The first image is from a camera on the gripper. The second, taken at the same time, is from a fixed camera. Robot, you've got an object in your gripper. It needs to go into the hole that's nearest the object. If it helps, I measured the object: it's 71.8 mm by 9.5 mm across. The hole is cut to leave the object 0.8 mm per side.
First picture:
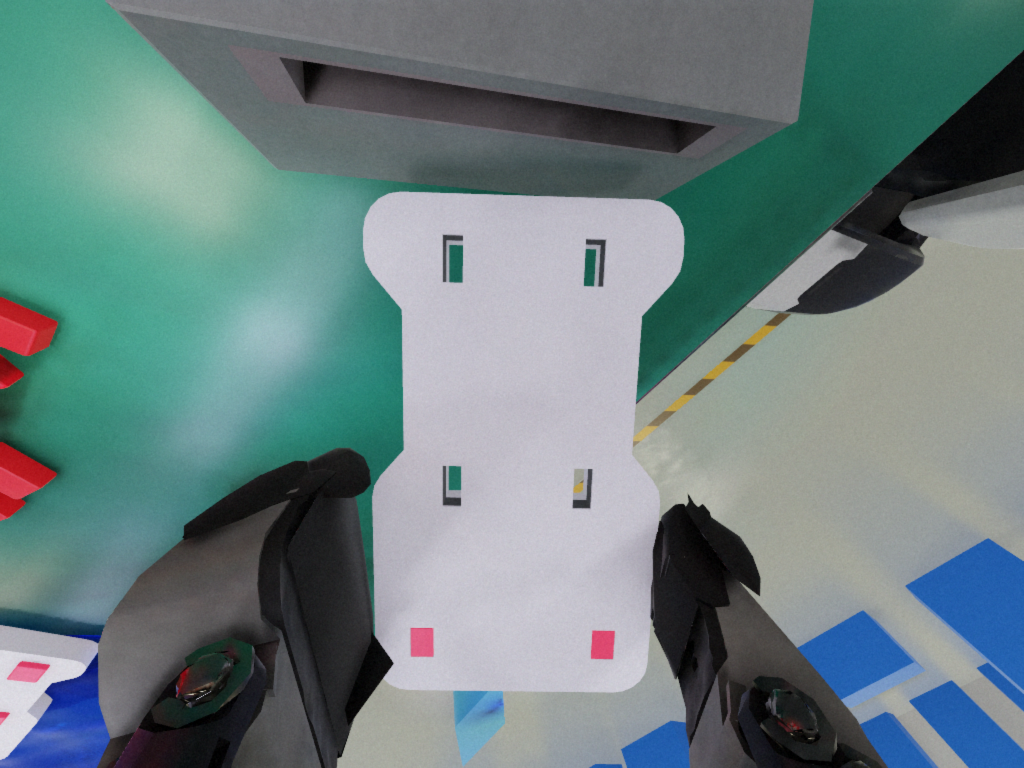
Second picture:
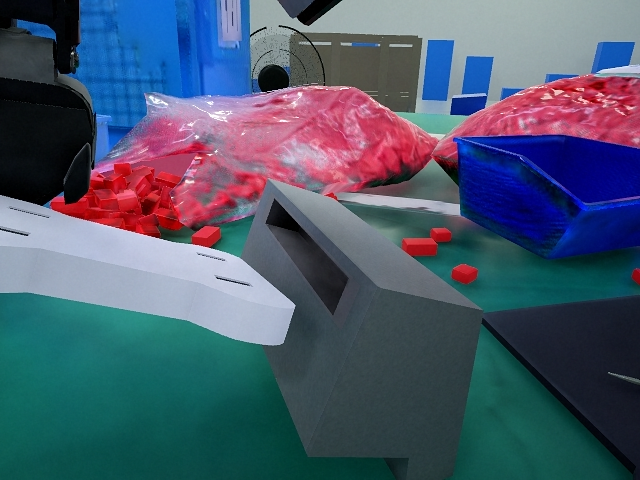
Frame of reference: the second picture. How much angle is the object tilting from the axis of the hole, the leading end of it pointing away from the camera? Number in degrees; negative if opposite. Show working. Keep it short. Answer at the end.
If it were straight, the object would be seen about 70° from end-on
It's seen about 70° from end-on
Its tail end leans 70 - 70 = 0°
Answer: 0
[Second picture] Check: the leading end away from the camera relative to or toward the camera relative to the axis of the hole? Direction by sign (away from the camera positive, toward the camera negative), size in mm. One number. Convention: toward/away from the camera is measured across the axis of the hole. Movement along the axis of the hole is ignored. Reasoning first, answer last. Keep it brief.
The second picture: leading end at [258, 291], hole at [297, 244]
The first picture: leading end at [524, 203], hole at [518, 115]
Let g be the gap along the axis, d the offset away from the second picture's camera, and s the offset downward in the second picture
s ≈ 17.5 mm
In the second picture it looks 8.4 mm out along the axis: 0.92 g + 0.4 d - 0.03 s = 8.4
In the first picture it looks 1.9 mm across the axis (right is positive): -0.99 d + 0.14 s = 1.9
Solving: g = 9.5 mm, d = 0.6 mm
Answer: 0.6
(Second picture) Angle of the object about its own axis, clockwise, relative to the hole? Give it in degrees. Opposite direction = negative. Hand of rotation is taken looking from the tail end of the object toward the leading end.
-12
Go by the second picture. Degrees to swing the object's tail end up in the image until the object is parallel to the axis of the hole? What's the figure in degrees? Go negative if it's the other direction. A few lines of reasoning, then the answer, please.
Leading end at [258, 291]
50 mm back along its center line: [87, 253]
If it were straight, that would be at [85, 259]
The difference has a component of 5.9 px up in the image
At about 3.76 px/mm, that's 5.9 / 3.76 = 1.6 mm
Its tail end leans asin(1.6 / 50) = 2° that way, so its leading end points down in the image
Answer: -2
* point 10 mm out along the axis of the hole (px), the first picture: [517, 175]
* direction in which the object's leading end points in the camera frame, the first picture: [0.03, -0.99, -0.13]
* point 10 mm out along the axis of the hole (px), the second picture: [269, 237]
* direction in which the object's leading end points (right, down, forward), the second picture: [0.86, 0.25, 0.44]
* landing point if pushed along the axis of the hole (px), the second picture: [285, 296]
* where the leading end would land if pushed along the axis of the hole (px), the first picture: [525, 159]
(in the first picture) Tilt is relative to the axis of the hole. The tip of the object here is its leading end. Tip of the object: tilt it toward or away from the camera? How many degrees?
Toward, 2°
